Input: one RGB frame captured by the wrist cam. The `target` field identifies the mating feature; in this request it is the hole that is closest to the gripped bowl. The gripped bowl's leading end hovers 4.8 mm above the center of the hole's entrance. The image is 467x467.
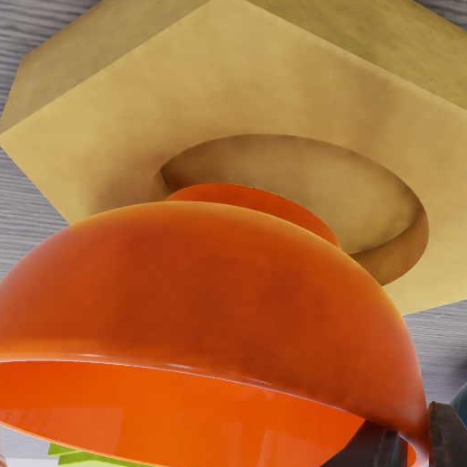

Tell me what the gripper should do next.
Swing the gripped bowl's back end 5.3° right, pivoting on its leading end. Shift the gripped bowl 11 mm right and 1 mm farther from the camera. Then push it straight in.
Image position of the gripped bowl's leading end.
(253, 239)
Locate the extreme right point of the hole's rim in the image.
(423, 252)
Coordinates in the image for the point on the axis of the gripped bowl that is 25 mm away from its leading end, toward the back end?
(236, 317)
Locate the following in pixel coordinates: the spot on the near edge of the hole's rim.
(308, 137)
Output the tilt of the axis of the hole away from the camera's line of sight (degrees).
56.0
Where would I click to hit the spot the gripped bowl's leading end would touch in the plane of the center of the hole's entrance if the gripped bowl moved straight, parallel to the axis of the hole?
(255, 226)
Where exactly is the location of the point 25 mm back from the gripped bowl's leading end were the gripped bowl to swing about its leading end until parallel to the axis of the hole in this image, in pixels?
(245, 317)
